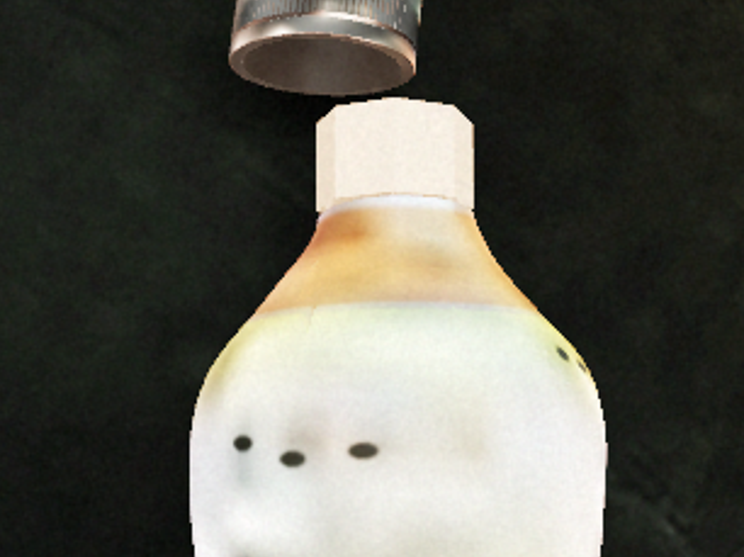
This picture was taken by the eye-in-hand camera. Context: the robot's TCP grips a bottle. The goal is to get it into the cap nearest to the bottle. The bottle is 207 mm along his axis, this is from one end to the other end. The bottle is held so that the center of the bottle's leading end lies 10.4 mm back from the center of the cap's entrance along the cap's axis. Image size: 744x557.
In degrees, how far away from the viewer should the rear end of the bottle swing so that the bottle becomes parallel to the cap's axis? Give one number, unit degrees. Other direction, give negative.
1

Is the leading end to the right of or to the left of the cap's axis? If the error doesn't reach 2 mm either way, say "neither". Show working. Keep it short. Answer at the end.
Leading end at (394, 121), cap at (321, 66)
Gap along the axis ≈ 10.4 mm
Pushed straight in, it lands at (399, 65)
Its miss has a component of 77.5 px to the right
Scale that way ≈ 6.09 px/mm
Offset = 77.5 / 6.09 = 12.7 mm
Final answer: right

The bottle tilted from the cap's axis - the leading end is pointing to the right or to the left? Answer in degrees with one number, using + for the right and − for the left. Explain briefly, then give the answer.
Leading end at (394, 121)
50 mm back along its center line: (395, 415)
If it were straight, that would be at (369, 414)
The difference has a component of 26.1 px to the right
At about 6.1 px/mm, that's 26.1 / 6.1 = 4.3 mm
Its rear end leans asin(4.3 / 50) = 5° that way, so its leading end points to the left
Final answer: -5

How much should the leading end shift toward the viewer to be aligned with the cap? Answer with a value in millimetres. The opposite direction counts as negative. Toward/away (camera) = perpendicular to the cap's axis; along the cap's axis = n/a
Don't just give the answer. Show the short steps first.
Leading end at (394, 121), cap at (321, 66)
Gap along the axis ≈ 10.4 mm
Pushed straight in, it lands at (399, 65)
Its miss has a component of 6.1 px toward the viewer
Scale that way ≈ 1.98 px/mm
Offset = 6.1 / 1.98 = 3.1 mm
Final answer: -3.1

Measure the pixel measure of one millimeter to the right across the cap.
6.0

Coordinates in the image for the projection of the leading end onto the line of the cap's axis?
(315, 121)
